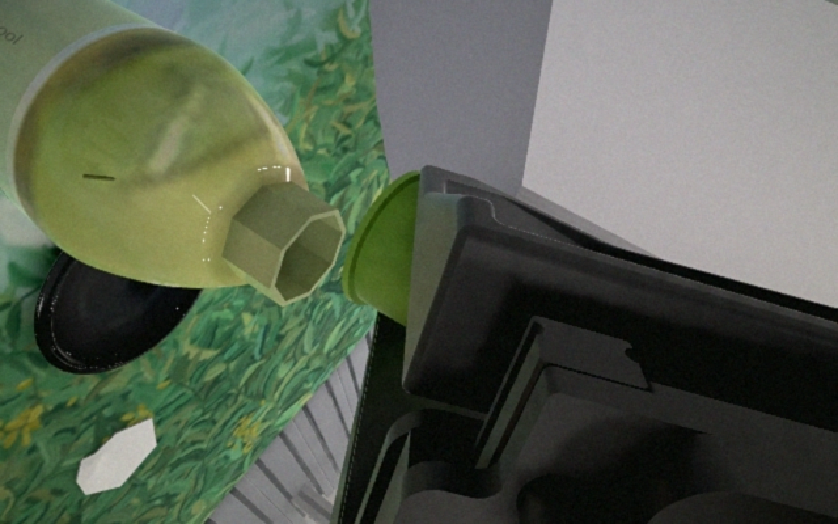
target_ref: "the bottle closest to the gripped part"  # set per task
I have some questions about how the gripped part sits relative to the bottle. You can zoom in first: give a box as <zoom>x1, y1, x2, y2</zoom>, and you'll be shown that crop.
<zoom>150, 0, 530, 380</zoom>
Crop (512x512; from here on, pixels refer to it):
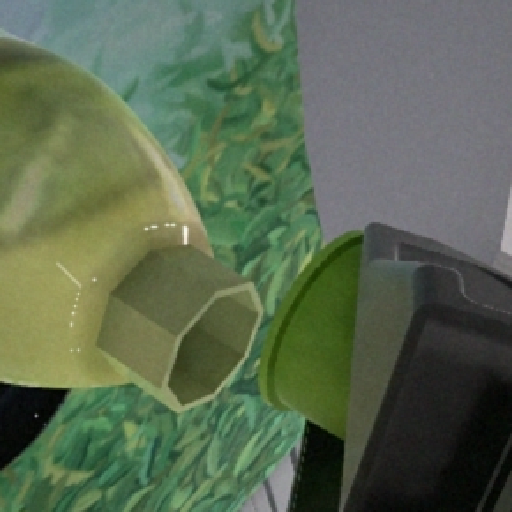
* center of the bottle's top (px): (215, 348)
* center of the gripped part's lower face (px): (322, 320)
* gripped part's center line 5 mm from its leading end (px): (346, 334)
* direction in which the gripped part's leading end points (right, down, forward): [-0.81, -0.47, 0.34]
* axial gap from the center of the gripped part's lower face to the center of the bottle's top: 17 mm
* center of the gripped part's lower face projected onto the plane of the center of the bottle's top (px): (241, 272)
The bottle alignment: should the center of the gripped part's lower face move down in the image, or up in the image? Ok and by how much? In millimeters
down, 14 mm
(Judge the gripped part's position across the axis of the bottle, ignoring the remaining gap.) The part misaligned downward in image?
No
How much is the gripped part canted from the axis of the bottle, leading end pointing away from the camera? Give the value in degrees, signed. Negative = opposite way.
+1
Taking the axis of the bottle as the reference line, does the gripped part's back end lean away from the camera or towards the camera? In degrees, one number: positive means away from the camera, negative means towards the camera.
-1
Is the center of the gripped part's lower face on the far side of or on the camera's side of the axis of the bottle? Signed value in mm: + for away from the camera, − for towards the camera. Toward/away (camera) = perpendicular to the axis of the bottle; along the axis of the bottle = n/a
-7
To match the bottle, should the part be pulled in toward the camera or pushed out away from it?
Pushed out
